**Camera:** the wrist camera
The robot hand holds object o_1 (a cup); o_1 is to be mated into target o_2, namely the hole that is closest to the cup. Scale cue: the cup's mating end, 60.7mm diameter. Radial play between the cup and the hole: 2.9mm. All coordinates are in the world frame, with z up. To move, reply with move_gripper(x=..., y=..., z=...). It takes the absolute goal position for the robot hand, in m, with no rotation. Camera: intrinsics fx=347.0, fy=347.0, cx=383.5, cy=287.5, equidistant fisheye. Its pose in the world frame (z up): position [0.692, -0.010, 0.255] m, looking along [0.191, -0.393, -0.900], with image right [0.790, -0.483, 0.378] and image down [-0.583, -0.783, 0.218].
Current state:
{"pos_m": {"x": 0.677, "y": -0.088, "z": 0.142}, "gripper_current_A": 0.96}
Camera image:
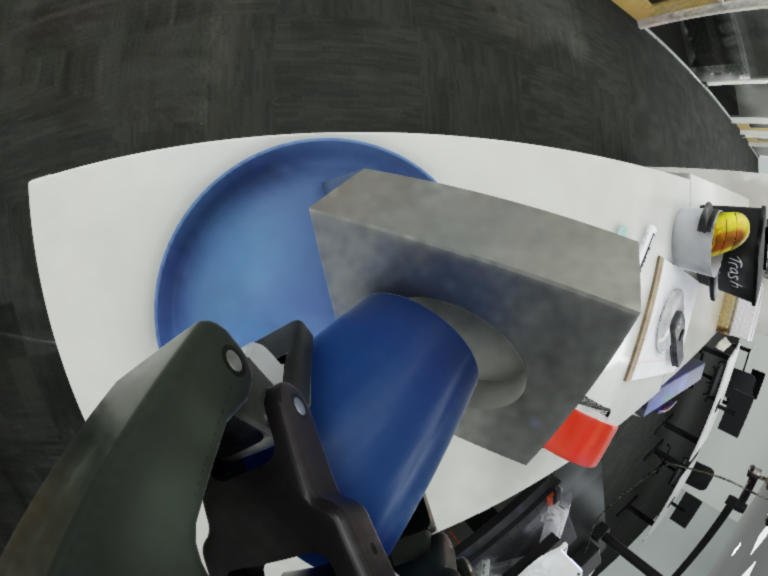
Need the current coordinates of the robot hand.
{"x": 0.677, "y": -0.088, "z": 0.142}

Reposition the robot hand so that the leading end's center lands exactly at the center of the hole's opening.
move_gripper(x=0.683, y=-0.099, z=0.149)

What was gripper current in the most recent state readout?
0.96 A

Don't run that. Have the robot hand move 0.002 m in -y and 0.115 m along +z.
move_gripper(x=0.677, y=-0.090, z=0.257)
